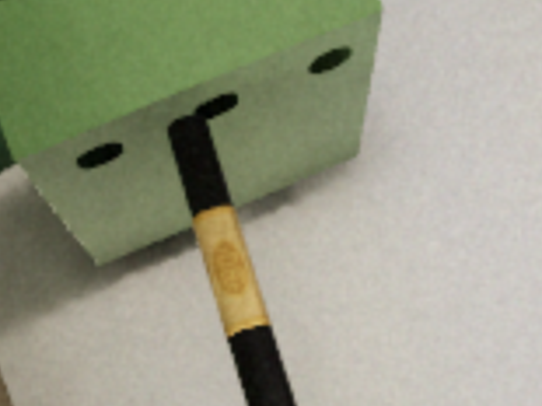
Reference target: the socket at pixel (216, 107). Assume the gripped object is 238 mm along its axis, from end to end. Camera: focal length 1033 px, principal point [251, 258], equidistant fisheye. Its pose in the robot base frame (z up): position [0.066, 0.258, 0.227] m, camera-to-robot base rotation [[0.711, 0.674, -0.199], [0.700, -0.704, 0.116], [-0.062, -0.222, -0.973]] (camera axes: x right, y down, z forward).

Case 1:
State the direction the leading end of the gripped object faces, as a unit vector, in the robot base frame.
[-0.87, 0.47, -0.14]
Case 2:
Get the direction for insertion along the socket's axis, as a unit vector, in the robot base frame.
[-0.93, 0.38, 0.00]
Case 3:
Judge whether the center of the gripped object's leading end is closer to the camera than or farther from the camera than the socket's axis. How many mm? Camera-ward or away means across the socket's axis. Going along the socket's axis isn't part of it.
closer, 9.0 mm
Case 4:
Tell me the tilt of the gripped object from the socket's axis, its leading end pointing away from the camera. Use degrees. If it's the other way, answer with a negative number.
+8
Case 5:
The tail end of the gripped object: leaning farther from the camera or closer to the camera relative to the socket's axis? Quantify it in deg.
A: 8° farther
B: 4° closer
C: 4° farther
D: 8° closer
D
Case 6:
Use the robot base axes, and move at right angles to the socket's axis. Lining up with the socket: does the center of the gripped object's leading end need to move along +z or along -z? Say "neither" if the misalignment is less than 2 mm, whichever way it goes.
-z
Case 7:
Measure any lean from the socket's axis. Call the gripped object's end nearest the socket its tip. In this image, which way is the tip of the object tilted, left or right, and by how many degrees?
Right, 6 degrees
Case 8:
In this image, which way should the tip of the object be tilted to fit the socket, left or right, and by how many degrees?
Left, 6 degrees
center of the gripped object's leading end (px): [186, 123]
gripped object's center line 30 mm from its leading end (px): [237, 291]
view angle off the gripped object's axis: 60°
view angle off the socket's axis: 68°
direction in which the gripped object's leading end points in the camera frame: [-0.28, -0.89, 0.36]
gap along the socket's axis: 4.1 mm
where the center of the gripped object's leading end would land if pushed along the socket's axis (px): [176, 102]
